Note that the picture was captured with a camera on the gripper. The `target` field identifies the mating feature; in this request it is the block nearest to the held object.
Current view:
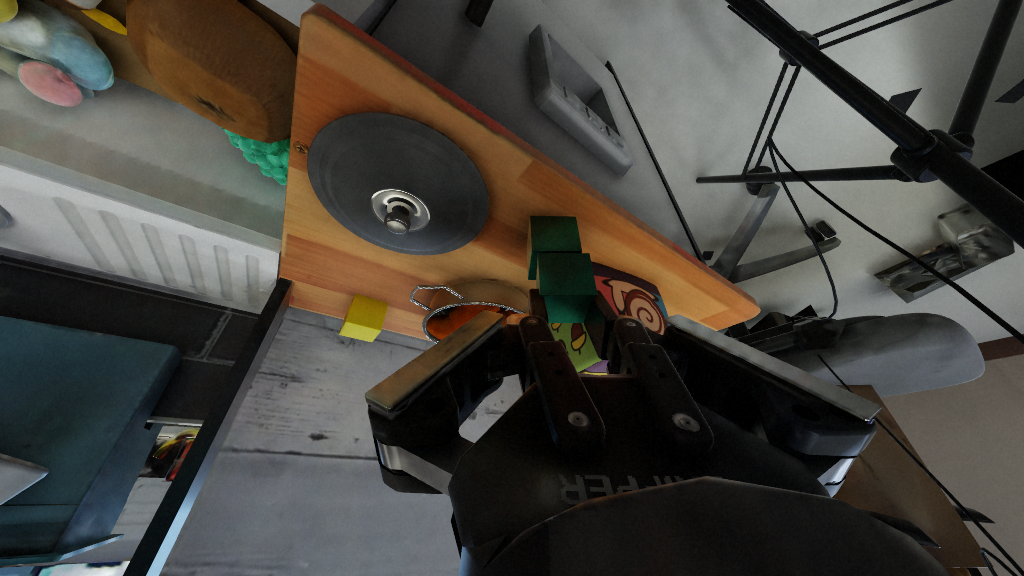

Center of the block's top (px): (553, 266)
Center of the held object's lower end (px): (560, 269)
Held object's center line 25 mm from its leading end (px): (564, 303)
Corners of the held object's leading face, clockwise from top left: (537, 253), (589, 252), (581, 283), (535, 283)
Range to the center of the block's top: 18.6 cm
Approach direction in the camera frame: [0.00, -0.83, 0.56]
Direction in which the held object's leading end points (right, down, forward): [0.01, -0.80, 0.60]
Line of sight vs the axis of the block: 52°
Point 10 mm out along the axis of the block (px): (554, 279)
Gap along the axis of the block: 2.7 mm
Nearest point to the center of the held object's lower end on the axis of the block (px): (553, 270)
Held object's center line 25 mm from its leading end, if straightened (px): (565, 304)
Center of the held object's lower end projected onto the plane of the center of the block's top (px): (560, 265)

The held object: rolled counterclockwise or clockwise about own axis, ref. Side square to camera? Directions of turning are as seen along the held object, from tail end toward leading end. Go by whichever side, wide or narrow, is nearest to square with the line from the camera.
Clockwise

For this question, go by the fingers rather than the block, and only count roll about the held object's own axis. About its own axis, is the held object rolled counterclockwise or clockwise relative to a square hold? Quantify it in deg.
Counterclockwise, 2°

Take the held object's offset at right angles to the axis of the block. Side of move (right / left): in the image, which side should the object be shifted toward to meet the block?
Left

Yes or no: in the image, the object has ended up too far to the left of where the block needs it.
No

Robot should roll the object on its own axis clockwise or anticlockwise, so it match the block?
clockwise

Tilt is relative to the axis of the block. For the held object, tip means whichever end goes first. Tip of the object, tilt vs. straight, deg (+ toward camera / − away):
-3°
